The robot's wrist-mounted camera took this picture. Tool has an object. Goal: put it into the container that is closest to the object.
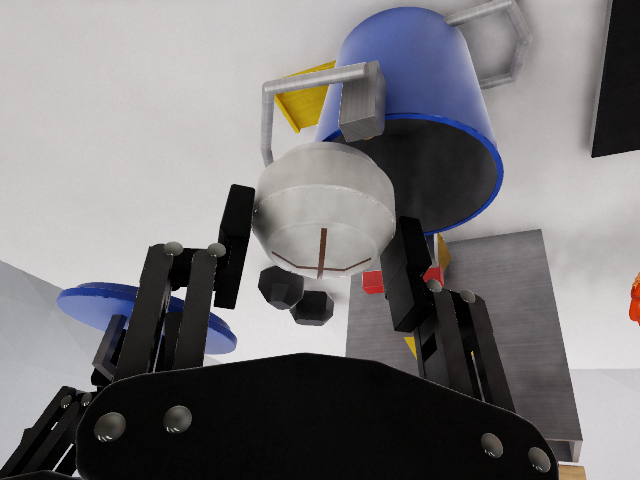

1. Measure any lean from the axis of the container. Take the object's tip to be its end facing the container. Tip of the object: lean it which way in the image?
Right
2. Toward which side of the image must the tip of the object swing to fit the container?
Right
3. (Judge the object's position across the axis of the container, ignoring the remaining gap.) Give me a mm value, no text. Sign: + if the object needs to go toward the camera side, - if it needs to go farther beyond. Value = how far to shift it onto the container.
-4
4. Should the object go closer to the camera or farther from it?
Farther
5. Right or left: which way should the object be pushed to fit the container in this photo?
It should be pushed to the right.
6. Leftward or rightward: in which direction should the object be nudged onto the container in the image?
Rightward
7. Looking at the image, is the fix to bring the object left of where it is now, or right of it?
The fix is to bring it right.
